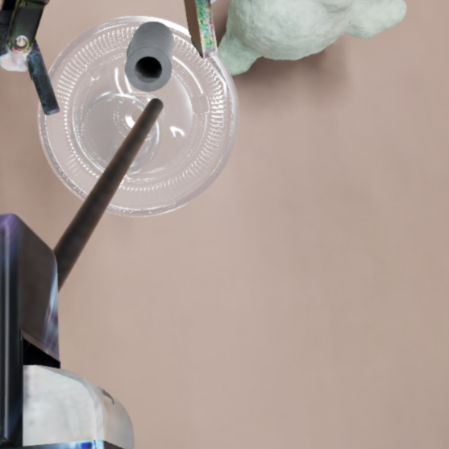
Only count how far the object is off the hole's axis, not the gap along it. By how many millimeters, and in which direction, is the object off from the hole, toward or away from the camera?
6 mm away from the camera

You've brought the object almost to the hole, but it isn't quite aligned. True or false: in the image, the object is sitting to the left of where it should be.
False

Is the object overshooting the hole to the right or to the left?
right

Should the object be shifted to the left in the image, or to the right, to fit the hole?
It should be shifted to the left.

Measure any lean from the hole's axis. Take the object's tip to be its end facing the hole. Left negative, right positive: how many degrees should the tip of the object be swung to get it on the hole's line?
-6.8°

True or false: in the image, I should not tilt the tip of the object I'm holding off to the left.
False

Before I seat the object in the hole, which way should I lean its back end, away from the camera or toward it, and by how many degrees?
Away from the camera, by 4.1 degrees.

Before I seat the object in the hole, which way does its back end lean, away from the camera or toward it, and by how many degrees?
Toward the camera, by 4.1 degrees.
